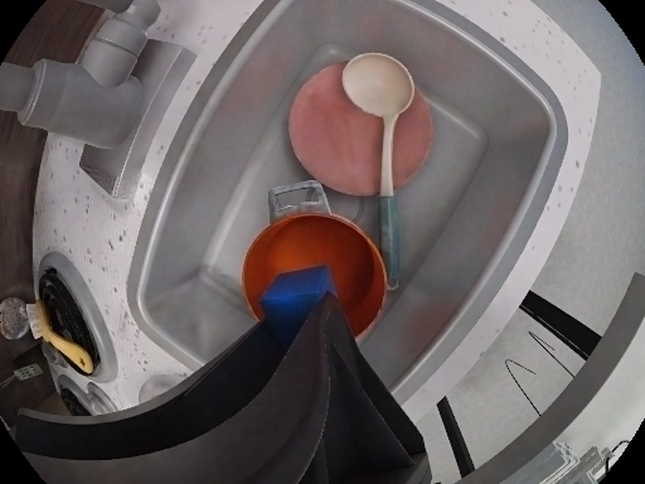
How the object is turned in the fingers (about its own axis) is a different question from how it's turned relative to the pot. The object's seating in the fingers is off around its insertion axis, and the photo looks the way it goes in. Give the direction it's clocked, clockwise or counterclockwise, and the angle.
clockwise, 12°
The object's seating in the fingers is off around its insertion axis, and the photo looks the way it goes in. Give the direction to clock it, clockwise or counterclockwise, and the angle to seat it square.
counterclockwise, 12°
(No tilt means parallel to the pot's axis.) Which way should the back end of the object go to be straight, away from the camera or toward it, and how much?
Toward the camera, 8 degrees.
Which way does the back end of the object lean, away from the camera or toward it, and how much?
Away from the camera, 8 degrees.
